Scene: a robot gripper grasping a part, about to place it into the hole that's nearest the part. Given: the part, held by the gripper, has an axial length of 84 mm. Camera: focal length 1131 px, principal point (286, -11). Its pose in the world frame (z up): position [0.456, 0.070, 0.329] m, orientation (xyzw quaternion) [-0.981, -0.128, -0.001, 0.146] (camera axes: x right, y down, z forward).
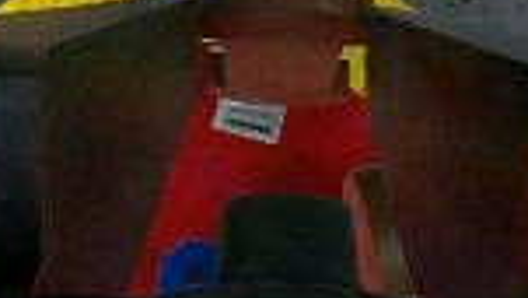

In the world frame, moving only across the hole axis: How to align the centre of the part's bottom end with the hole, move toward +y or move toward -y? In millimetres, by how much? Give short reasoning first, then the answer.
Move to the right ≈ -5.6 mm, along [0.97, 0.25, 0.00]
Move toward the bottom of the picture ≈ 2.6 mm, along [0.25, -0.97, 0.00]
y: -5.6 × 0.25 + 2.6 × -0.97 = -3.9 mm
Answer: 3.9 mm -y
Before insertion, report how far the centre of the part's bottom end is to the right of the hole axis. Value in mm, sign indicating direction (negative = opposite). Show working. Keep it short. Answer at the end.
Bottom at (275, 102), hole at (248, 117)
Gap along the axis ≈ 4.1 mm
Pushed straight in, it lands at (275, 105)
Its miss has a component of 26.2 px to the right
Scale that way ≈ 4.7 px/mm
Offset = 26.2 / 4.7 = 5.6 mm
Answer: 5.6
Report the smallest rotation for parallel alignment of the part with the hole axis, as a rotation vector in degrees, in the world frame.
[0, 1, 0]
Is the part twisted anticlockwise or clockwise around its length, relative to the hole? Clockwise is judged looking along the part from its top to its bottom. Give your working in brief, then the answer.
Across its bottom, its midline runs from (256, 101) to (294, 103)
Matched to the hole, that would run from (257, 97) to (294, 106)
So it's rolled about 12° anticlockwise
Answer: Anticlockwise
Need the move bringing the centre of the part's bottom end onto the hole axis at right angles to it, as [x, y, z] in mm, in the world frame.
[-4.7, -3.9, 0.0]
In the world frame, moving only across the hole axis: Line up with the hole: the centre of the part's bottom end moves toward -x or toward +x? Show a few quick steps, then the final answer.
Move to the right ≈ -5.6 mm, along [0.97, 0.25, 0.00]
Move toward the bottom of the picture ≈ 2.6 mm, along [0.25, -0.97, 0.00]
x: -5.6 × 0.97 + 2.6 × 0.25 = -4.8 mm
Answer: -x
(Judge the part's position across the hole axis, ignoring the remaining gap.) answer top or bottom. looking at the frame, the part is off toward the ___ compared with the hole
top
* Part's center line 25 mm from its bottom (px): (278, 75)
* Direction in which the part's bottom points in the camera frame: [-0.03, 0.29, 0.96]
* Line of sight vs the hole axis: 10 degrees
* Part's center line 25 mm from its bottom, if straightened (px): (279, 76)
